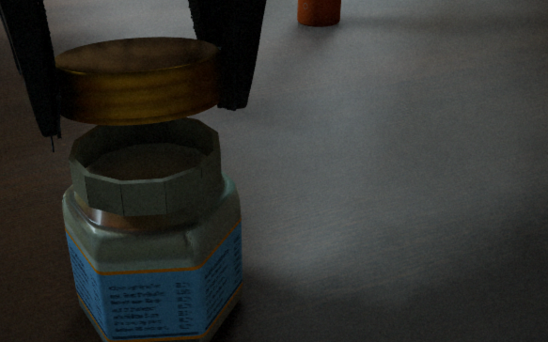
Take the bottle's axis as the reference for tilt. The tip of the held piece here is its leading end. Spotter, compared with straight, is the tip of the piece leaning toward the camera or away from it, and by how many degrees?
Toward the camera, 7°

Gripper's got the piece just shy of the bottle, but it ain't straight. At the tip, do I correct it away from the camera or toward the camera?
Away

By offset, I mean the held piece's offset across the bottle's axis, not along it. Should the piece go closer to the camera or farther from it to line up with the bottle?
Closer

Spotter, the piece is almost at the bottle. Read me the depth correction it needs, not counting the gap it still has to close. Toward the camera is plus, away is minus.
+12 mm

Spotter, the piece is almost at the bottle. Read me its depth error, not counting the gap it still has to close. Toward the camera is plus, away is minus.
-12 mm
